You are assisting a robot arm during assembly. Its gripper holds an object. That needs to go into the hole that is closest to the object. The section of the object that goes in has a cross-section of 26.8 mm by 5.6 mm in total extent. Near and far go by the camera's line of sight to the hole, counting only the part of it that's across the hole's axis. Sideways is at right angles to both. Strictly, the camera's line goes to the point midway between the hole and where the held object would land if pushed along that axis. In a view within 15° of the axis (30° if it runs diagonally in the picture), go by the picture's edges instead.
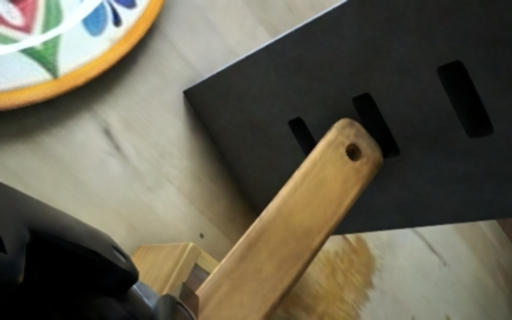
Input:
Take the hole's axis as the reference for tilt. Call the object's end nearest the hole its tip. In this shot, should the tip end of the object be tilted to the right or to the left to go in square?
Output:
It should be tilted to the right.
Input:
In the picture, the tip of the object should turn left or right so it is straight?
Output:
right
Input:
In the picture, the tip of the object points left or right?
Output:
left
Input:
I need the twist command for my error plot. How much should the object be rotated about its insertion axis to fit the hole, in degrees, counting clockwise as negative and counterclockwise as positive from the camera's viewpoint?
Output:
-15°
